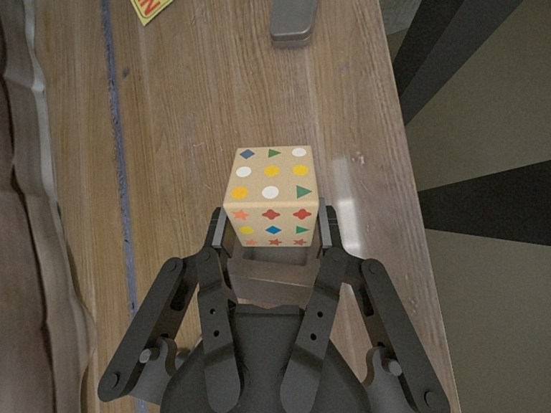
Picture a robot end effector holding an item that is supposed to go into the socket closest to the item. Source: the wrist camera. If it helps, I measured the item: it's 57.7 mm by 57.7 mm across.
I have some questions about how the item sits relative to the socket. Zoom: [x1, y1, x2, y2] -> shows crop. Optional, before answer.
[160, 110, 330, 280]
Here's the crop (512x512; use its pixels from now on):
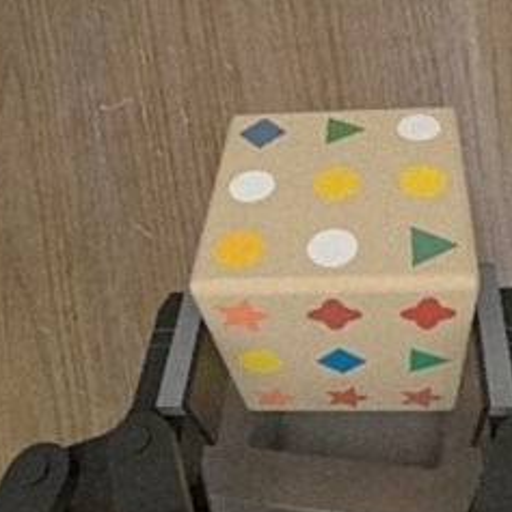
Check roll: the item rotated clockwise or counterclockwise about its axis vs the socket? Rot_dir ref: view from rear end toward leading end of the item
Counterclockwise
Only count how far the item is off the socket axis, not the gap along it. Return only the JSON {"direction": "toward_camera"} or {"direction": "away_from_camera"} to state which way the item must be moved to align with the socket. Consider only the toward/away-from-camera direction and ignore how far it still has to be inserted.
{"direction": "away_from_camera"}
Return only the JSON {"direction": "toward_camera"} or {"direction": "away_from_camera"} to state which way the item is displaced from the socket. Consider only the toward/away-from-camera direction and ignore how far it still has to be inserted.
{"direction": "toward_camera"}
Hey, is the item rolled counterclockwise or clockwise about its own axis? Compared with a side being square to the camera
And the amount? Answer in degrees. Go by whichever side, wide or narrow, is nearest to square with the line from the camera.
Clockwise, 7°
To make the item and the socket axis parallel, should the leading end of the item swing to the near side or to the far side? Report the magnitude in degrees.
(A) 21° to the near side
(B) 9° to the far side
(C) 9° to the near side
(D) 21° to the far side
A
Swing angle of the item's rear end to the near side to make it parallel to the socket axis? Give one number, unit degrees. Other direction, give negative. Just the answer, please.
-21
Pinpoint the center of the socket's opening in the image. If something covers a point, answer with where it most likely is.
[359, 389]
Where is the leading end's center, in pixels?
[352, 326]
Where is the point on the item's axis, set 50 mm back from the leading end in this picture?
[339, 208]
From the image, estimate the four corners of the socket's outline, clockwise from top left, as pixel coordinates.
[301, 332], [454, 342], [440, 470], [244, 447]
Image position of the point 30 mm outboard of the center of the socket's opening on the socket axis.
[351, 317]
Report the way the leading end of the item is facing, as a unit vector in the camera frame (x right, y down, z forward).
[0.07, 0.60, 0.80]
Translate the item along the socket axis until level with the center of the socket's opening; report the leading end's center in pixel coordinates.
[359, 395]
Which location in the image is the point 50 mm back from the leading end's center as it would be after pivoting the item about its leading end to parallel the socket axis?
[335, 169]
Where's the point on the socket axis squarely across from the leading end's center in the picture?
[351, 320]
